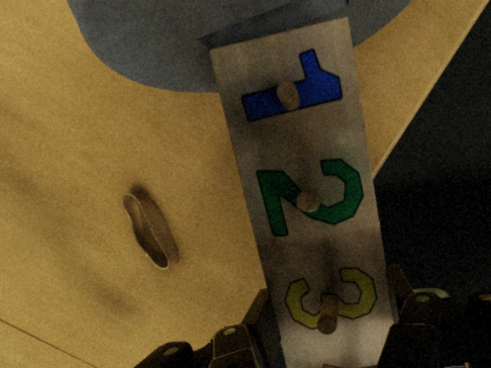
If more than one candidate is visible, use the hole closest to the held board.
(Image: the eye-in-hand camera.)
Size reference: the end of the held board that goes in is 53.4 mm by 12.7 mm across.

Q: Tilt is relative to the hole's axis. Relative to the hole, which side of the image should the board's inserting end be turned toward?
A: Left
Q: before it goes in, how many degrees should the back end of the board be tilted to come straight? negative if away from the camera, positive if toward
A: -5°
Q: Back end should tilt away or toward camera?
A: away
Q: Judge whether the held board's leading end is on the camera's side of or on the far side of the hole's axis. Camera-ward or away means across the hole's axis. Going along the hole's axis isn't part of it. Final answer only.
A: Far side
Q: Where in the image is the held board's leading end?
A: [280, 41]
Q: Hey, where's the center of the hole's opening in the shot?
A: [275, 21]
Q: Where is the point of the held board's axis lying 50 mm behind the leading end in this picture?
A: [306, 175]
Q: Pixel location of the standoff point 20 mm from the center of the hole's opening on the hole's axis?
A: [293, 80]
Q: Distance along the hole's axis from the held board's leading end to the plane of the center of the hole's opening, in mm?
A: 5.5 mm
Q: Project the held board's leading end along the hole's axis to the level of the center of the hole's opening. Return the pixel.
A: [275, 24]
